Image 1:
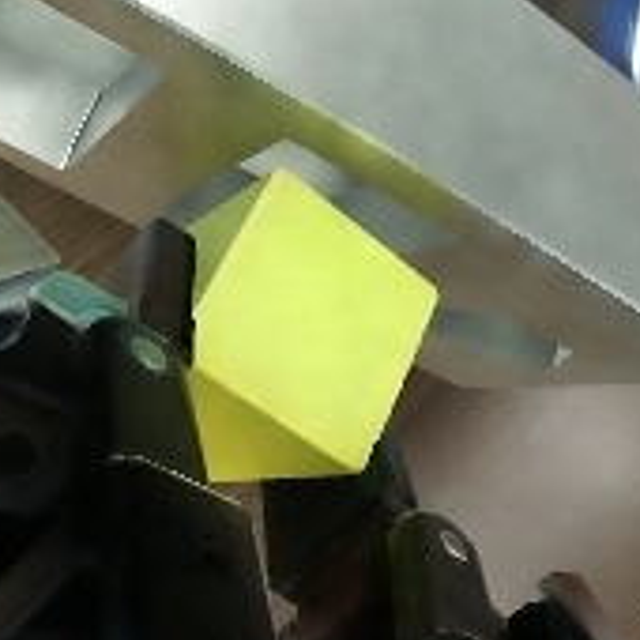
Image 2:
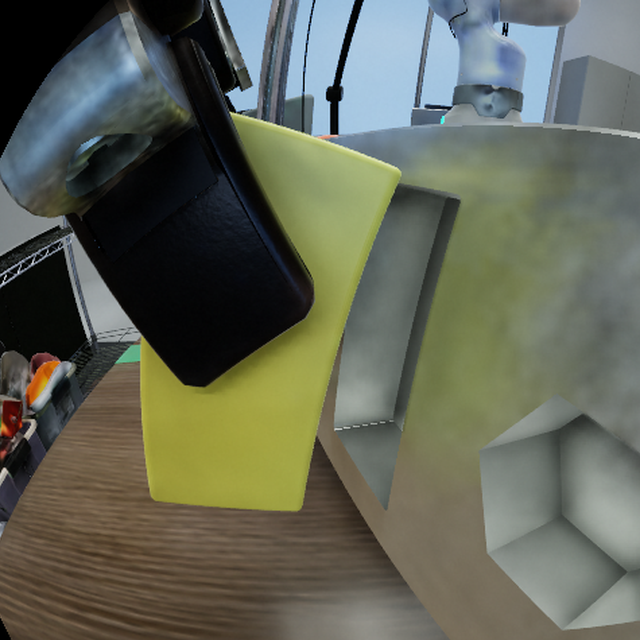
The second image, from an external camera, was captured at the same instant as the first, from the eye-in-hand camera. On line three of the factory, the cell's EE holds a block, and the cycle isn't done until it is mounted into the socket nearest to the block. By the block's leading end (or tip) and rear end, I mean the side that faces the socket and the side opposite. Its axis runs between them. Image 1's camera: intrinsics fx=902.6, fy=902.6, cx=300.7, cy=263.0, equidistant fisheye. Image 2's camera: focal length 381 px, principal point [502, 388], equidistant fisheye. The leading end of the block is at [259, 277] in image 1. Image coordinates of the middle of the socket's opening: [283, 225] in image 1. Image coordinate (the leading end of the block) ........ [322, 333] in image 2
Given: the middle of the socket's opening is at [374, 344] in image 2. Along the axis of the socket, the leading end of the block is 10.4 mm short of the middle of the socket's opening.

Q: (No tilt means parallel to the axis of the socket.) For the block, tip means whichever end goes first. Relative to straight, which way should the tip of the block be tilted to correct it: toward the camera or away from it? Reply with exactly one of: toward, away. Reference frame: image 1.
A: toward
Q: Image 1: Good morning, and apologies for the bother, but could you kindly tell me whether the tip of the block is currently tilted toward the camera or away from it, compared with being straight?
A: Away
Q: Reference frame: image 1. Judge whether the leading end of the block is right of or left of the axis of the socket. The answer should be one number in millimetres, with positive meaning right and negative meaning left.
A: -0.5
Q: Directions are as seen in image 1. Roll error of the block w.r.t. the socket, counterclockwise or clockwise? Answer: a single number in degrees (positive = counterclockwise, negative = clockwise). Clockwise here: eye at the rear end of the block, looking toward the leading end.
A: 0
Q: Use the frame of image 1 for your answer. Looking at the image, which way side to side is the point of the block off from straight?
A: Right
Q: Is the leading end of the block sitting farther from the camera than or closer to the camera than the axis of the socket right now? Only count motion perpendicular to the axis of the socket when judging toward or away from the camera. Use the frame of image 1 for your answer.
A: Closer
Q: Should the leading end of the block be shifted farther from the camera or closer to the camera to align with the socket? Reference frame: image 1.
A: Farther
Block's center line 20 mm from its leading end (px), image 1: [204, 381]
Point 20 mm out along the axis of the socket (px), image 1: [240, 335]
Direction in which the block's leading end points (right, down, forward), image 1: [0.40, -0.79, 0.47]
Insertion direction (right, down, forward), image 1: [0.34, -0.90, 0.29]
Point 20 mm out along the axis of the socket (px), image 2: [271, 349]
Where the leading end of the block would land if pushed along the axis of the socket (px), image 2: [373, 332]
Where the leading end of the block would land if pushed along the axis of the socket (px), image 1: [282, 219]
